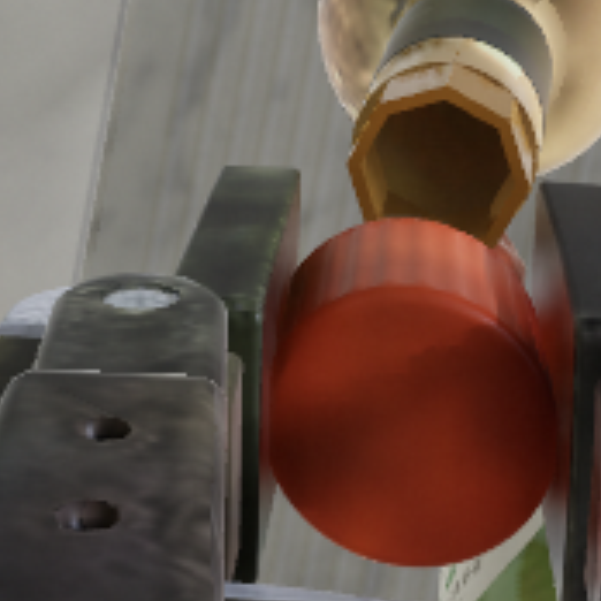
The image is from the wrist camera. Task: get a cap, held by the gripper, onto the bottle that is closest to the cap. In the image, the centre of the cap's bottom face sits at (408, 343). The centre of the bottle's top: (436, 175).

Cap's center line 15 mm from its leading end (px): (410, 419)
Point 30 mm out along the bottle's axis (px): (410, 267)
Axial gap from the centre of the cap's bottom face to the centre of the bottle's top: 32.2 mm
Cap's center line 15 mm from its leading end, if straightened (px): (390, 412)
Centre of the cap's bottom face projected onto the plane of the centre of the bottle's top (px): (436, 232)
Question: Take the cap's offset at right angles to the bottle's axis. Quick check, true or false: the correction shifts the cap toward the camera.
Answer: True
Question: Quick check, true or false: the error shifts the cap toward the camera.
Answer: False
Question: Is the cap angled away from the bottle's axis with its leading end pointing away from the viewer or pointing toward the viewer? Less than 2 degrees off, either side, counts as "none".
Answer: none
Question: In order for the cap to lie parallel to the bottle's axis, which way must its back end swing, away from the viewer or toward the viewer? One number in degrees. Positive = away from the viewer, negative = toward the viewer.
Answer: 0
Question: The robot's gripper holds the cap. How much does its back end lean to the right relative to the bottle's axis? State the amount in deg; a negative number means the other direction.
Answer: 6
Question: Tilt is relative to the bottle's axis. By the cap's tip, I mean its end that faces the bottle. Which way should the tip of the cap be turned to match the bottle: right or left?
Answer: Right
